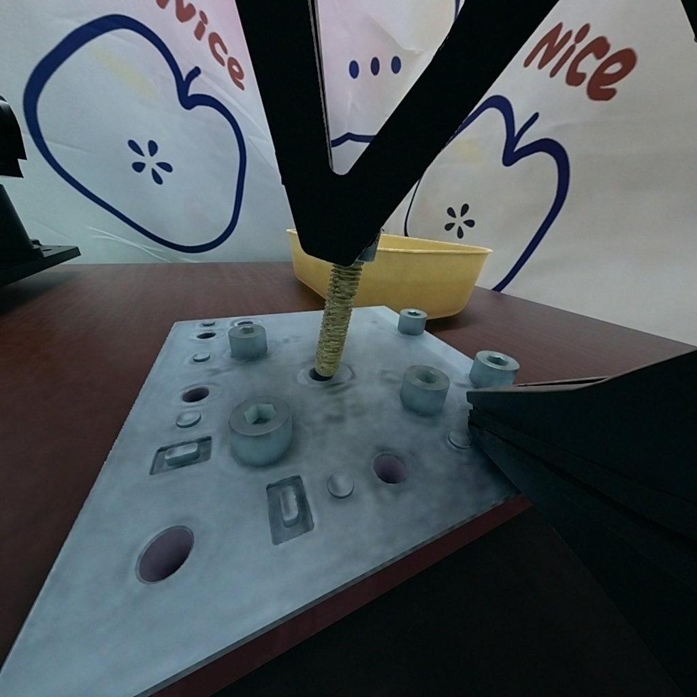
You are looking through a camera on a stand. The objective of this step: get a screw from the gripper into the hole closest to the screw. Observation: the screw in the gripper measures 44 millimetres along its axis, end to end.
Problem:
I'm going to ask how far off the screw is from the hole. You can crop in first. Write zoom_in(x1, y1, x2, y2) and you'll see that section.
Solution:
zoom_in(260, 280, 400, 420)
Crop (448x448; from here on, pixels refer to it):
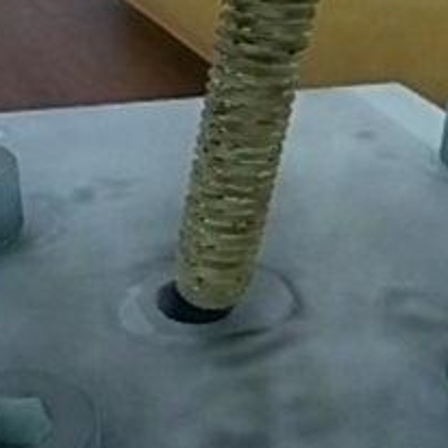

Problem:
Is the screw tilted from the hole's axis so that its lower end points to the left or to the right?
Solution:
Left

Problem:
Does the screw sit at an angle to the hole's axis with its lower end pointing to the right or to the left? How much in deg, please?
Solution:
9° left

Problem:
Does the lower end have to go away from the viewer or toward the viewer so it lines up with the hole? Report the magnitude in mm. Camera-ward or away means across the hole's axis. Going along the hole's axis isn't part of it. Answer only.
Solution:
2.3 mm away

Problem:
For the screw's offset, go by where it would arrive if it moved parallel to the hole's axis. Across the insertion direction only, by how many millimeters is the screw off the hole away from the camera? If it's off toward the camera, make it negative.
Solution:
-2.3 mm

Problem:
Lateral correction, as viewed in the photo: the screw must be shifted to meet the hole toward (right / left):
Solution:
Left

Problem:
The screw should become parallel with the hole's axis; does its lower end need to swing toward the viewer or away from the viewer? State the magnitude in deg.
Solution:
1° toward

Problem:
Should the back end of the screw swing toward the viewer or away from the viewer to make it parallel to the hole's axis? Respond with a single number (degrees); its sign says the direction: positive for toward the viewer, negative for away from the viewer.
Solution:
-1

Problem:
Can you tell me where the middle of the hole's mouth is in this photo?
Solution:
(196, 299)

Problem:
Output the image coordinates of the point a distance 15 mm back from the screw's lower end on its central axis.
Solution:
(238, 158)

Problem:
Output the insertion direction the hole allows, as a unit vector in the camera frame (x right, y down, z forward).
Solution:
[-0.06, 0.88, 0.47]

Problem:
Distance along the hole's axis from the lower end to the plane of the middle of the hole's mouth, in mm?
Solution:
2.4 mm

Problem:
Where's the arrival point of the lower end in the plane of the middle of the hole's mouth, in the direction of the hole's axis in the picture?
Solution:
(209, 312)
